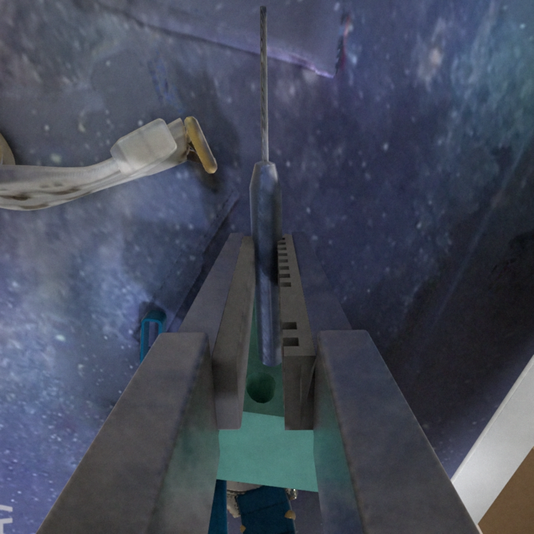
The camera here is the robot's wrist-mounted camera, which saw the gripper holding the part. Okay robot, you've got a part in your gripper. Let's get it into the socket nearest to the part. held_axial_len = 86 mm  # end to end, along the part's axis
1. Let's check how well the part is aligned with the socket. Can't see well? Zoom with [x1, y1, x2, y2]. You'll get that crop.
[140, 200, 380, 440]
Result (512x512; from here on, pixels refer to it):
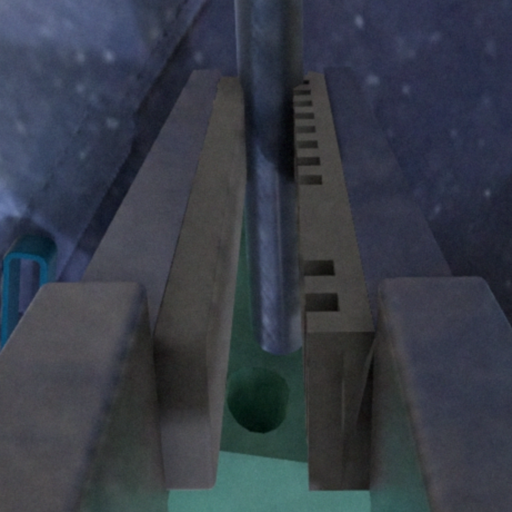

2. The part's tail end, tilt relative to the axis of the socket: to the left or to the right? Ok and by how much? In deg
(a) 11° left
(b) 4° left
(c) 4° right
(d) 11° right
a

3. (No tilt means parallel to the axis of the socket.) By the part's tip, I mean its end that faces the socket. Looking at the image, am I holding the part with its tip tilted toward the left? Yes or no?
No

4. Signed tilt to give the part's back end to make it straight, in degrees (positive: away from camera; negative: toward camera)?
+2°

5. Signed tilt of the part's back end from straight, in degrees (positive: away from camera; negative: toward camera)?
-2°

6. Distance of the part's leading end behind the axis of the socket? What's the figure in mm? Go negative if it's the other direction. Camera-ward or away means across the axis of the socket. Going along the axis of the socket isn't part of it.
+5.2

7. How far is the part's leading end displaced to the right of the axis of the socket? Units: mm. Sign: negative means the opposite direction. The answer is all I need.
+1.1

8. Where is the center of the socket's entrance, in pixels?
(258, 398)

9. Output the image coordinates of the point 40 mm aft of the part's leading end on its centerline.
(272, 48)

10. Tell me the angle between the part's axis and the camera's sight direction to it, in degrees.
54°

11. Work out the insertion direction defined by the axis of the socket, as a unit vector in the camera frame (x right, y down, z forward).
[-0.17, 0.92, 0.36]

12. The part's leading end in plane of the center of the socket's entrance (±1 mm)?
no

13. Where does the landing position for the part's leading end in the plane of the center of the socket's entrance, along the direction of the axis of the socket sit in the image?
(271, 375)

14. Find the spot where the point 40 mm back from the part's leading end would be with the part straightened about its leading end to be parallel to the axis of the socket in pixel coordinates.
(339, 52)

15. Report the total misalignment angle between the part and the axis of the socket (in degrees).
12°
